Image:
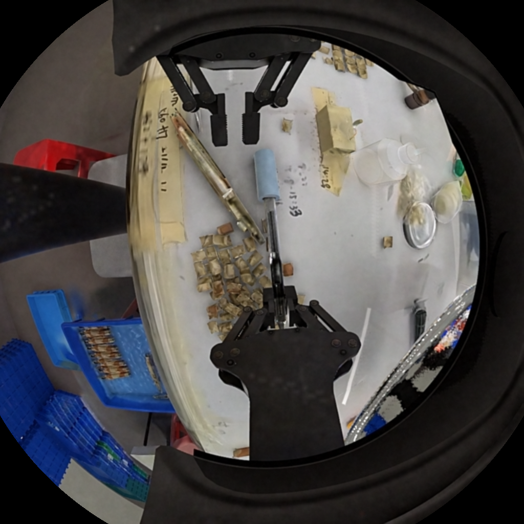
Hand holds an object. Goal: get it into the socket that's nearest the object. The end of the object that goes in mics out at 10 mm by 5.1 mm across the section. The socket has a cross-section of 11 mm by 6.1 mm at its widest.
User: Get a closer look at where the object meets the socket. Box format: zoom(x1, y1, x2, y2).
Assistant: zoom(220, 150, 320, 250)
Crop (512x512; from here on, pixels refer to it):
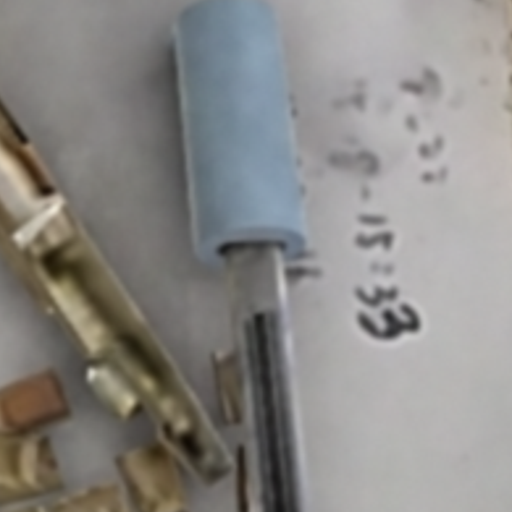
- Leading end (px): (252, 248)
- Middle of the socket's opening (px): (251, 248)
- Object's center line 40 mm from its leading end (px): (275, 466)
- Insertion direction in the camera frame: [-0.09, -0.99, 0.09]
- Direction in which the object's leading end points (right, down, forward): [-0.09, -0.99, 0.08]
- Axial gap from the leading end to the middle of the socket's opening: 1.0 mm
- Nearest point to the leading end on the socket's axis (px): (251, 253)
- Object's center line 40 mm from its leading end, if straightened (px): (274, 466)
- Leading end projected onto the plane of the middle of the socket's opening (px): (251, 243)
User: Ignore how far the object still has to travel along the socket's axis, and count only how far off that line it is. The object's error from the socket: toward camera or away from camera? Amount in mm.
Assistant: Toward camera, 2.2 mm.
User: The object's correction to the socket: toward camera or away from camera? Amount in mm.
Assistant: Away from camera, 2.2 mm.
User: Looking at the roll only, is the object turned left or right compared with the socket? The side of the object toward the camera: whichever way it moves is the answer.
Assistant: Left
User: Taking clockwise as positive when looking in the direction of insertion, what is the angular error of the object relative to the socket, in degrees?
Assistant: -11°
